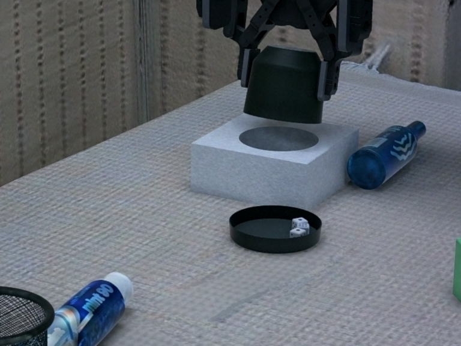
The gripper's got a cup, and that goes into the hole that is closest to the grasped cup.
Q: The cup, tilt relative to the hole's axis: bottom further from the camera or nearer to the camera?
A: Nearer
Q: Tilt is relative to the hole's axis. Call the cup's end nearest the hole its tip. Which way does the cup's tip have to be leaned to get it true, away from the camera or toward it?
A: Away
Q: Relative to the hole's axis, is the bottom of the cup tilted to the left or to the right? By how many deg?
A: Left, 6 degrees
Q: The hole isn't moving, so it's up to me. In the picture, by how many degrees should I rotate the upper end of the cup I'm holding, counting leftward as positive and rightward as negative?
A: 6°
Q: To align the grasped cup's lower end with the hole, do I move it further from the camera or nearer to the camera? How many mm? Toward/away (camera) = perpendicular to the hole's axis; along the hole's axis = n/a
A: Unclear from this view: somewhere between 4.0 mm nearer and 9.0 mm further. I'd look again from closer, or from another side.
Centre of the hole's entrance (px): (278,138)
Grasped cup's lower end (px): (282,117)
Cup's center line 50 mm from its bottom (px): (289,65)
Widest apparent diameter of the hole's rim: 80 px
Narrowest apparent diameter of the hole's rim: 25 px
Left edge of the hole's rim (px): (238,137)
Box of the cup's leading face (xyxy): [243, 110, 321, 124]
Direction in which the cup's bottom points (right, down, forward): [-0.14, 0.98, 0.14]
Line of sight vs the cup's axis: 84 degrees
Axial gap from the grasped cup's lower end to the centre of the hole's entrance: 23.7 mm
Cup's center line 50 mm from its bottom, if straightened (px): (284,66)
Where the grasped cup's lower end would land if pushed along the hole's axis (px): (281,140)
